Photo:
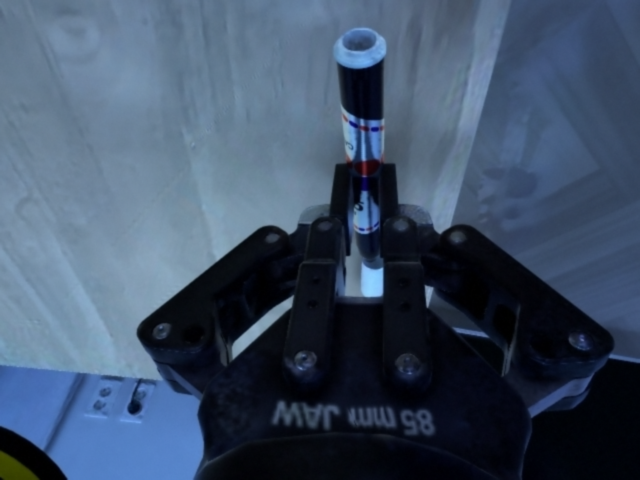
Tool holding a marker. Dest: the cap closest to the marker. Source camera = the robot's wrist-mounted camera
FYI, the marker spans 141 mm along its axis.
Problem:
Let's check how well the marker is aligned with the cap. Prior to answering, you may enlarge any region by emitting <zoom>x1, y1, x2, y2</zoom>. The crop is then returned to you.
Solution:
<zoom>330, 190, 430, 290</zoom>
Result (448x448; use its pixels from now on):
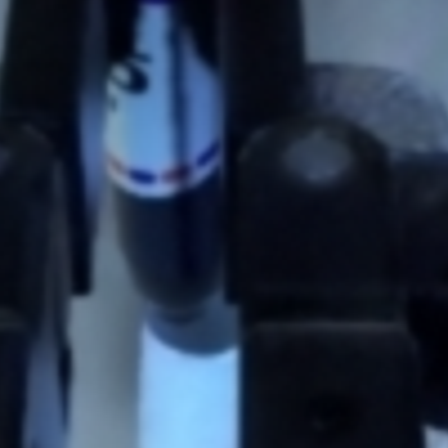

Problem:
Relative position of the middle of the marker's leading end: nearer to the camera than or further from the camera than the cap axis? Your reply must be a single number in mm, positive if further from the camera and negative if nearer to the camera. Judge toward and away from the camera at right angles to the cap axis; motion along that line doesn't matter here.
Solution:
-2.8

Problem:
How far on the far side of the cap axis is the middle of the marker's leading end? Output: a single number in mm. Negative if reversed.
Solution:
-2.8

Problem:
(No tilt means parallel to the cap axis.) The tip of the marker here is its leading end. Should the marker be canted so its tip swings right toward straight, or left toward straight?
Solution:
Left

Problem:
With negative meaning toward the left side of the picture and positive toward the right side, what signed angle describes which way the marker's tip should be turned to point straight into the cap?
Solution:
-3°

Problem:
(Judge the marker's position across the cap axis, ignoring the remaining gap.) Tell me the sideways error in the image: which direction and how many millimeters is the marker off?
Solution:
Left, 2.4 mm

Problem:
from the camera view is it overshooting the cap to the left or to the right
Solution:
to the left

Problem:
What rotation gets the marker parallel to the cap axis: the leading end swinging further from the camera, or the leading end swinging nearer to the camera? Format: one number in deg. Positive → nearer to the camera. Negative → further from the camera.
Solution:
+14

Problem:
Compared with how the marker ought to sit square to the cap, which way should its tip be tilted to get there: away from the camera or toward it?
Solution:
Toward it
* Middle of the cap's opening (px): (199, 314)
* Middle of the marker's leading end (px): (180, 320)
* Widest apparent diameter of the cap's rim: 110 px
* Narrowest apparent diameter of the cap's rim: 80 px
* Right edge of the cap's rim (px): (255, 319)
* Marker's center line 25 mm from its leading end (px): (175, 216)
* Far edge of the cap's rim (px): (202, 275)
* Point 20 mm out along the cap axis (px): (209, 202)
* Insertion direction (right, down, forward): [0.03, 0.71, 0.71]
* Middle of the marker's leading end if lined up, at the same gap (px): (200, 305)
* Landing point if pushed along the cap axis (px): (179, 329)
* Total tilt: 14°
